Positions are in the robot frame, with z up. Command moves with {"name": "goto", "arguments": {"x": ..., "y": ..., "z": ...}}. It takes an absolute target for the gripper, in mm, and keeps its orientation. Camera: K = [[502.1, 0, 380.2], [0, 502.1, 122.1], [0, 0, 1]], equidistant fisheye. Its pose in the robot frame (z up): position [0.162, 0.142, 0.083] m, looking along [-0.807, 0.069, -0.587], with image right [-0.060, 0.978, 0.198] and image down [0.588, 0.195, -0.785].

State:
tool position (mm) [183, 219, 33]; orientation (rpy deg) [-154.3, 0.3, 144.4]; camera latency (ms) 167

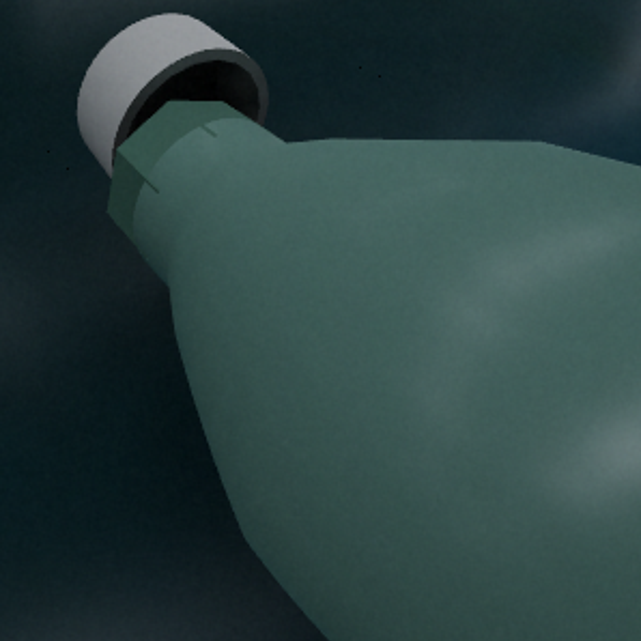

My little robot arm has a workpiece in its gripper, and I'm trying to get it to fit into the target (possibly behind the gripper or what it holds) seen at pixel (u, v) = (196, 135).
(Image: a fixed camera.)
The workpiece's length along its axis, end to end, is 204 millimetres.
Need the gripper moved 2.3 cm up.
{"name": "goto", "arguments": {"x": 183, "y": 219, "z": 56}}
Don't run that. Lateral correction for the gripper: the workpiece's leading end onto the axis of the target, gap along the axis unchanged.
{"name": "goto", "arguments": {"x": 178, "y": 223, "z": 34}}
